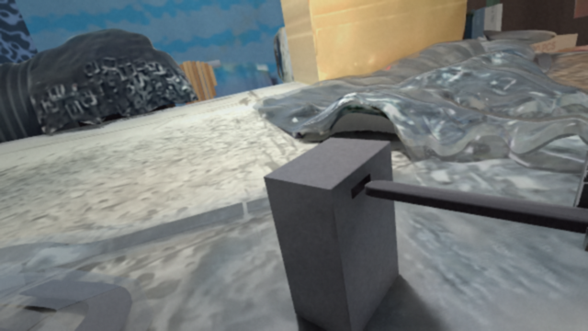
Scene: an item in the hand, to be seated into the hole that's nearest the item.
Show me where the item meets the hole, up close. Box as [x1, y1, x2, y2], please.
[300, 60, 520, 280]
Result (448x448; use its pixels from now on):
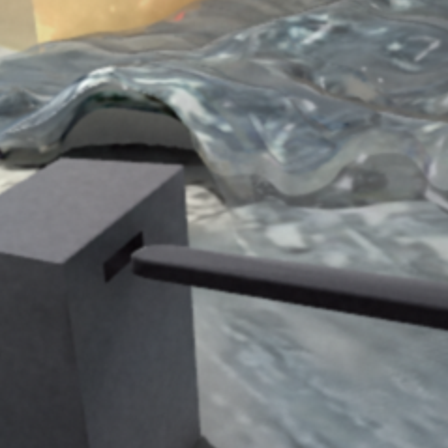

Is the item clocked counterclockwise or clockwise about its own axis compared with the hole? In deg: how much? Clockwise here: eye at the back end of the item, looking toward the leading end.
14 degrees clockwise

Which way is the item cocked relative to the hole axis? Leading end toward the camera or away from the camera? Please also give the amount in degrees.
5 degrees toward

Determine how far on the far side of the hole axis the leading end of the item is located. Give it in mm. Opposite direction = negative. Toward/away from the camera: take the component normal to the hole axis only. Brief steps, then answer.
Leading end at [137, 257], hole at [124, 256]
Gap along the axis ≈ 3.3 mm
Pushed straight in, it lands at [124, 255]
Its miss has a component of 0.6 px toward the camera
Scale that way ≈ 2.1 px/mm
Offset = 0.6 / 2.1 = 0.3 mm
Answer: -0.3
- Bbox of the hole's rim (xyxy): [102, 229, 144, 284]
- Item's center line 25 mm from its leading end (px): [258, 276]
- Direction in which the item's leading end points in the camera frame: [-0.81, -0.11, 0.57]
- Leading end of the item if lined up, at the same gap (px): [137, 258]
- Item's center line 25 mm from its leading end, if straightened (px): [255, 277]
